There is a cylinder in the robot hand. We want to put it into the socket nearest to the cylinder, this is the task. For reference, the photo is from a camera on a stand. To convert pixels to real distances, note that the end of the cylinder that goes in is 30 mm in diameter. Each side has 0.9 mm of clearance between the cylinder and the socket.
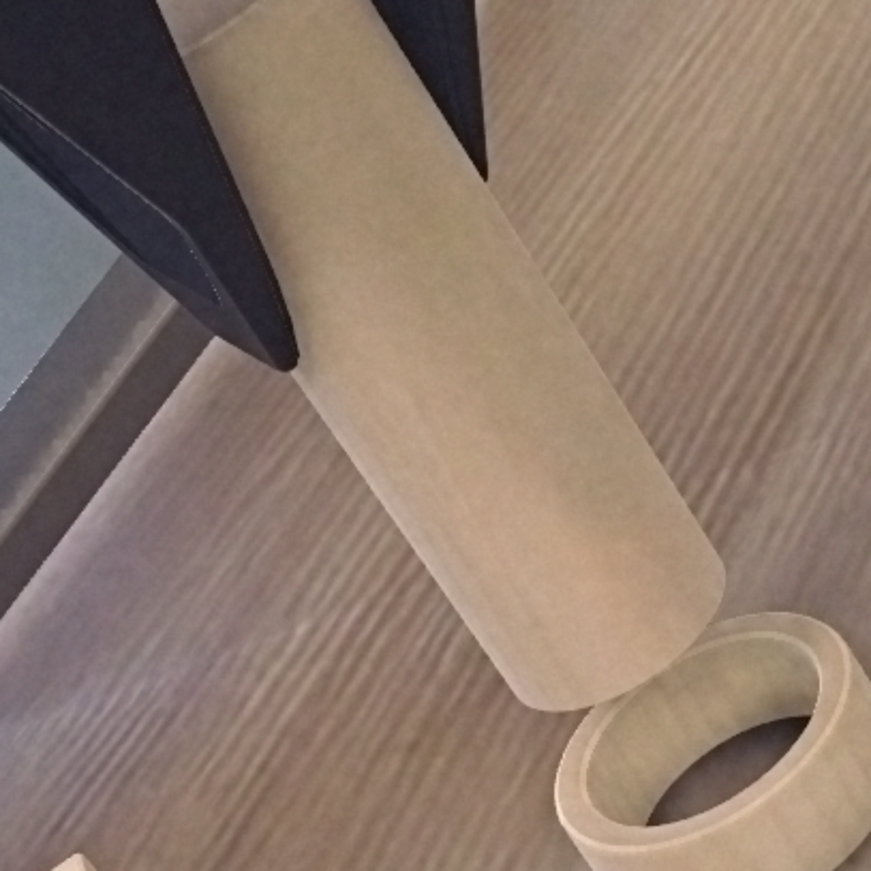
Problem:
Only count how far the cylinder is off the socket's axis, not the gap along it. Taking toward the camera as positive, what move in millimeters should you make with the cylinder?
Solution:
2.1 mm

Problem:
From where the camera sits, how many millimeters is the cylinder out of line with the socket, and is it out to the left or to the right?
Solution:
1.5 mm, to the left
